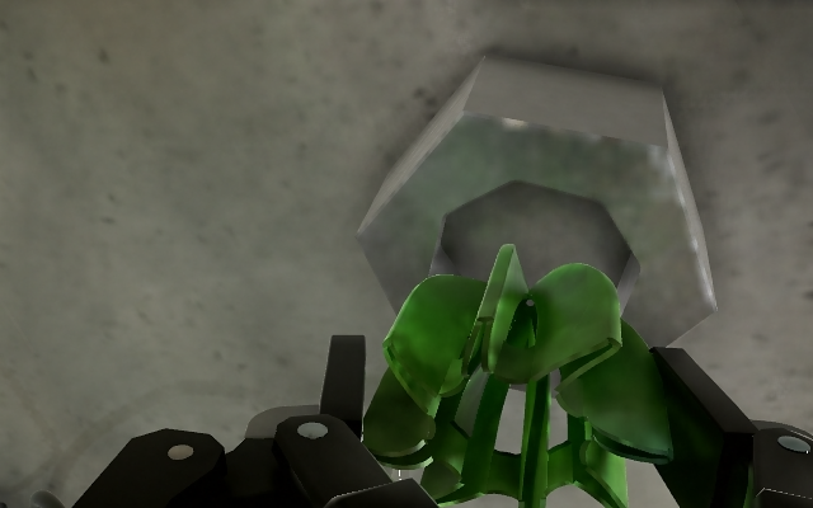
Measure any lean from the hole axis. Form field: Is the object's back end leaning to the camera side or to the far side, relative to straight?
The back end leans 2° to the camera side.

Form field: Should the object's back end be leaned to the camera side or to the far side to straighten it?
The back end should be leaned 2° to the far side.

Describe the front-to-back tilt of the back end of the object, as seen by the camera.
Leaning toward the camera

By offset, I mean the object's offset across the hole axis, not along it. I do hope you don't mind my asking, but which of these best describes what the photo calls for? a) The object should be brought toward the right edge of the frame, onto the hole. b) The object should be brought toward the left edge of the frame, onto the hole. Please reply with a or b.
b

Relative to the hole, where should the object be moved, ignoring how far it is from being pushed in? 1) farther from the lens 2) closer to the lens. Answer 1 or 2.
2

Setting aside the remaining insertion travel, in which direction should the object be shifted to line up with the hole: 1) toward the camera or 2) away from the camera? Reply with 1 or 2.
1
